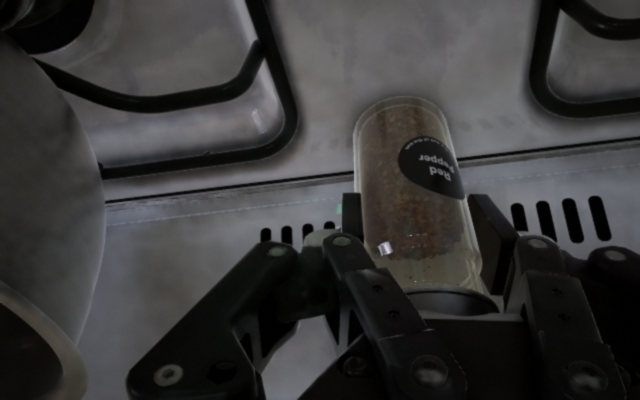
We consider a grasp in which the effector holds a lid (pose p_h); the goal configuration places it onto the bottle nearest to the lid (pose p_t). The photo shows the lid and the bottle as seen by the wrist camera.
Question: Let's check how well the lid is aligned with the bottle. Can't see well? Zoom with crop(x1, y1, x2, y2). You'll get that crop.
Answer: crop(330, 170, 560, 400)
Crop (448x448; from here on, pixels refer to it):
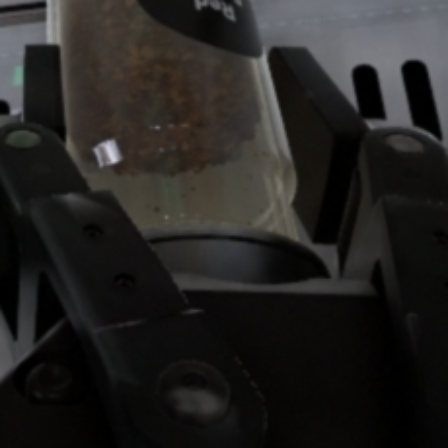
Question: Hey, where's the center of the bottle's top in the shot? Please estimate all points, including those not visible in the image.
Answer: [182, 277]
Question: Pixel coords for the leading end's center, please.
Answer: [185, 291]
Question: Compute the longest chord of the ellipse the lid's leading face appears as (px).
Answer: 282
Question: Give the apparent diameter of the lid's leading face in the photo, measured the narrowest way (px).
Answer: 124
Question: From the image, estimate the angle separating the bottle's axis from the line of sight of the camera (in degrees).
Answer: 63
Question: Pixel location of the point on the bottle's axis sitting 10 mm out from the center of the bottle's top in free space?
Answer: [190, 334]
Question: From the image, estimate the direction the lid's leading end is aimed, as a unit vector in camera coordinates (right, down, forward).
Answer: [0.04, -0.75, 0.66]
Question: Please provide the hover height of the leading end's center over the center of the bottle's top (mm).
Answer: 1.7
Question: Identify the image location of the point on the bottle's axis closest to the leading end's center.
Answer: [183, 286]
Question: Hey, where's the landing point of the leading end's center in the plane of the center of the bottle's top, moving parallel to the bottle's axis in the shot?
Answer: [184, 281]
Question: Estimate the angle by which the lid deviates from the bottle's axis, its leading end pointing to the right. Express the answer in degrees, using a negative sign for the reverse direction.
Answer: 0
